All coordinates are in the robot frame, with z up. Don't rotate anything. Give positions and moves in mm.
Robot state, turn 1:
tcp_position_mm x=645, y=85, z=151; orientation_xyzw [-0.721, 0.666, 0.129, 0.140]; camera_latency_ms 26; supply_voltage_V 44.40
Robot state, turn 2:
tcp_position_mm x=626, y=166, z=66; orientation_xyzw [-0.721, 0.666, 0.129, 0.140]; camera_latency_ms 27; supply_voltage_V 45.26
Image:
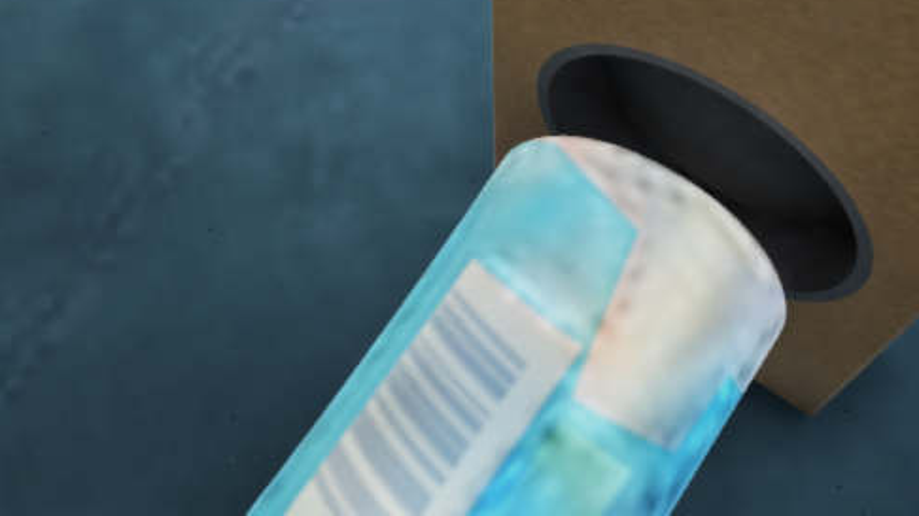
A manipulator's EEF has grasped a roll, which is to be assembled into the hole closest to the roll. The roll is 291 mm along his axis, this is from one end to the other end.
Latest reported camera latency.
27 ms
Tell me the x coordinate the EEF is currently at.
626
